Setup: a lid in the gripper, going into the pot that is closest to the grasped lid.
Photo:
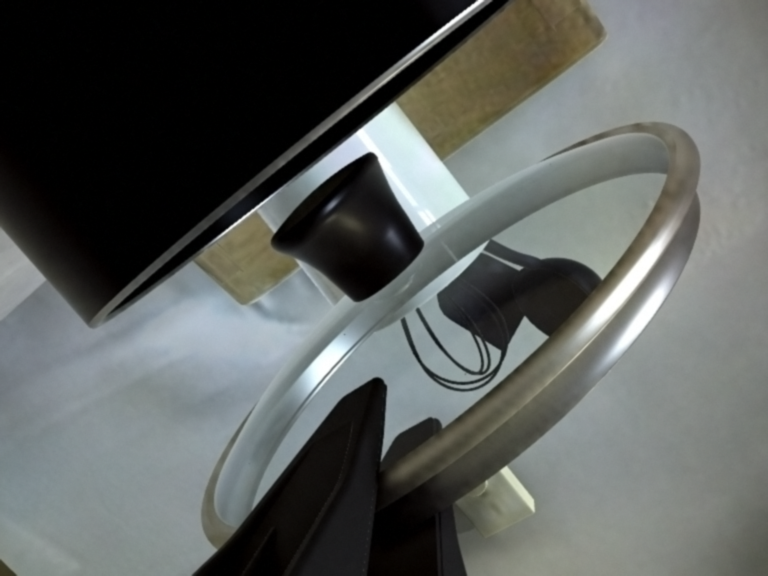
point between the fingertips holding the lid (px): (393, 412)
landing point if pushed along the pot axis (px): (301, 167)
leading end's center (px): (317, 187)
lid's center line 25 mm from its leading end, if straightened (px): (371, 255)
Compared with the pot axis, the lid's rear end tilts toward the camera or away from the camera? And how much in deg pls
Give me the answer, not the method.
away, 1 deg
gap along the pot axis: 7.2 mm
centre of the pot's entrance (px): (332, 142)
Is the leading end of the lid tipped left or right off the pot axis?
left
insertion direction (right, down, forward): [-0.61, -0.77, -0.18]
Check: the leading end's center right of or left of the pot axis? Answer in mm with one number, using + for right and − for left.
-11.5
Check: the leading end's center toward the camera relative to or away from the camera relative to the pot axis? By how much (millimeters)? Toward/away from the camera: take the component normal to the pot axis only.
Unclear from this view: somewhere between 26.0 mm toward and 2.0 mm away. A closer look or another angle would help.
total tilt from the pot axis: 2 deg
